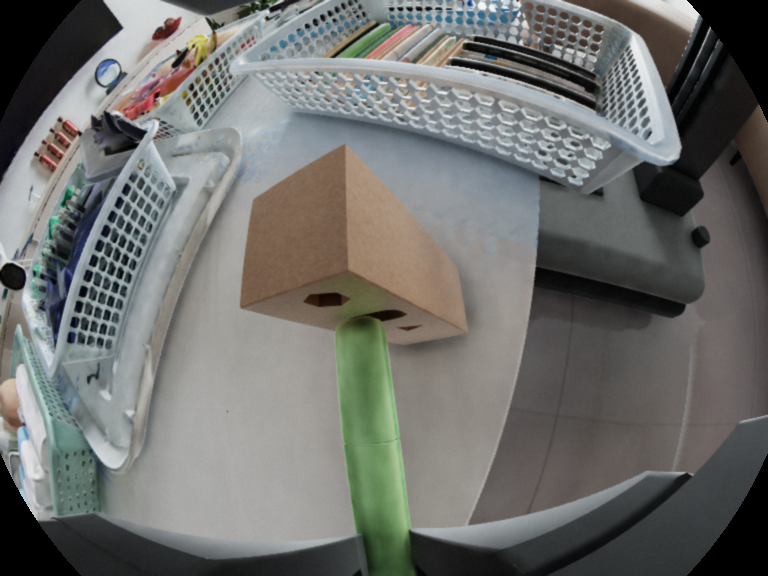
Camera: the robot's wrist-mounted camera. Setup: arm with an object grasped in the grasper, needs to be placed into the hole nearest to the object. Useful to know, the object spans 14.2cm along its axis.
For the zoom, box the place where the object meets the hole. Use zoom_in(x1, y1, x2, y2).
zoom_in(250, 250, 520, 520)
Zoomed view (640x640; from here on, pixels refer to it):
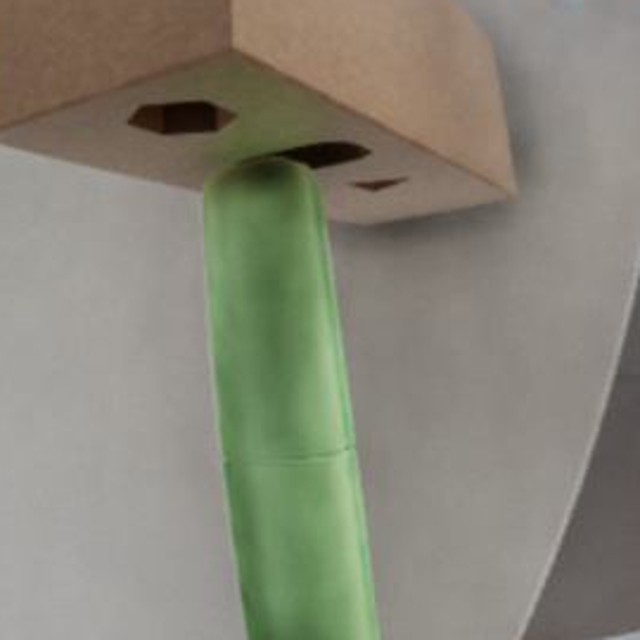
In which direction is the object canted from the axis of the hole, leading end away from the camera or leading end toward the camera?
Away
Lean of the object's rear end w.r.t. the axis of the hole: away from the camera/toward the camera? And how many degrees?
Toward, 3 degrees
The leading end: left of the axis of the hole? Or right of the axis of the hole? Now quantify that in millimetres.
Left, 6.1 mm
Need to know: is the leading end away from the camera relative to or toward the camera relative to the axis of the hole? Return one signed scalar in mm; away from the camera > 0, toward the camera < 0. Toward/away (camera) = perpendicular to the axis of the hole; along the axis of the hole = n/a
-0.2
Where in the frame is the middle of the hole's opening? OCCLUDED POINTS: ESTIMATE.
[301, 160]
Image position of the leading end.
[256, 167]
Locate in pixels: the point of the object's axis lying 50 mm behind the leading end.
[298, 545]
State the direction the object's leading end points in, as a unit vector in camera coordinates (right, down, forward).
[-0.11, -0.92, 0.38]
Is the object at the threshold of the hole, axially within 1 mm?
Yes
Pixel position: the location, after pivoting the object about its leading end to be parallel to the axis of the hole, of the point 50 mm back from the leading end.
[287, 541]
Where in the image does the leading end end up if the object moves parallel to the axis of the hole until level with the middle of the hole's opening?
[256, 162]
